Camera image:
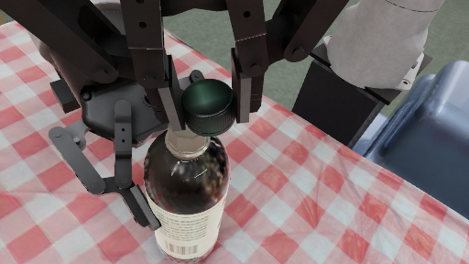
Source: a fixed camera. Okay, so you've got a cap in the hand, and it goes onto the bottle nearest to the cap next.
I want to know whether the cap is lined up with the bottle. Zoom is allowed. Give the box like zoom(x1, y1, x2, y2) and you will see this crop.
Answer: zoom(130, 40, 260, 170)
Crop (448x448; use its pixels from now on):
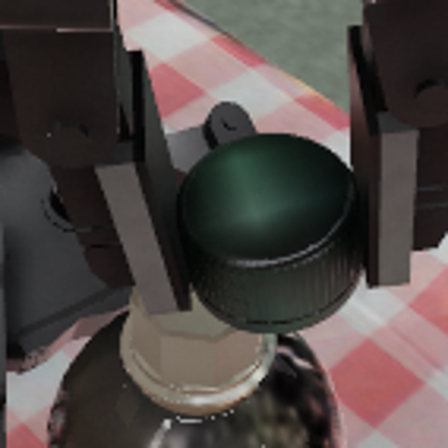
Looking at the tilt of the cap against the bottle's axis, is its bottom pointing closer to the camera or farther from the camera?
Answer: Farther
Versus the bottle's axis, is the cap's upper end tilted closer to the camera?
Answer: Yes
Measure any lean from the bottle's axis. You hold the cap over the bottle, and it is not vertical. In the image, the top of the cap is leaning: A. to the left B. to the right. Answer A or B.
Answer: A
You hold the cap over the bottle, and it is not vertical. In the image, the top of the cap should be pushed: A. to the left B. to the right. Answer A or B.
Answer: B
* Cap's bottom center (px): [276, 263]
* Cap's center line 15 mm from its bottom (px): [268, 205]
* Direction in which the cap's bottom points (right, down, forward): [0.02, 0.56, 0.83]
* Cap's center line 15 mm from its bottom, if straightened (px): [282, 200]
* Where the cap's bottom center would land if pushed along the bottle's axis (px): [273, 294]
